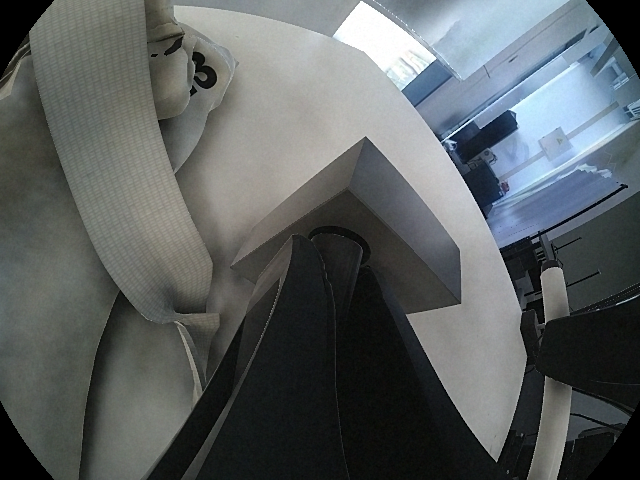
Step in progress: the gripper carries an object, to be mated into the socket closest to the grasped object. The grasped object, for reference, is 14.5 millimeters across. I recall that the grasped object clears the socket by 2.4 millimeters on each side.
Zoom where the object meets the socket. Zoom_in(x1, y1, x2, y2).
zoom_in(290, 170, 410, 290)
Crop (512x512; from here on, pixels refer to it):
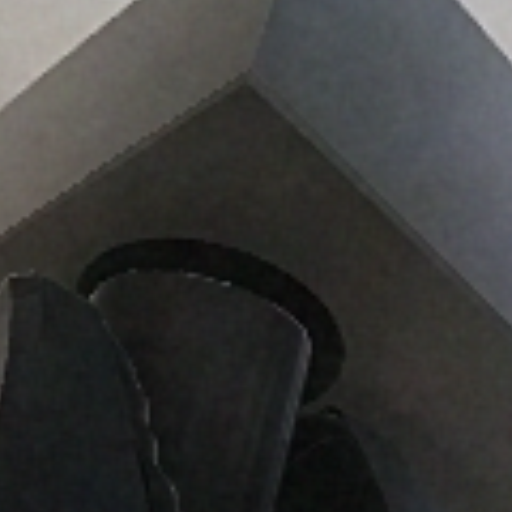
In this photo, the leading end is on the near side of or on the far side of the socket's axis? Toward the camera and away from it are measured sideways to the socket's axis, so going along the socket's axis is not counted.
Near side
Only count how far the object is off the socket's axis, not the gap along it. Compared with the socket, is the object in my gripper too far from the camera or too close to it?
It's too close to the camera.
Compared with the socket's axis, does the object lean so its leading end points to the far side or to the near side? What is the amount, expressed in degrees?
Near side, 11.3 deg
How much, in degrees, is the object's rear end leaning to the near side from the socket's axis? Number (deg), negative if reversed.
-11.3
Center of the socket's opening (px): (206, 334)
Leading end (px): (201, 326)
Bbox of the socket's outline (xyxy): [74, 237, 344, 414]
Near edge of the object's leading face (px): (217, 277)
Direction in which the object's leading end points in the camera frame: [0.27, -0.87, 0.42]
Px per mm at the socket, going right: 14.5
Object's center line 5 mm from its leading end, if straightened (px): (180, 390)
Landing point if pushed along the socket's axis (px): (213, 290)
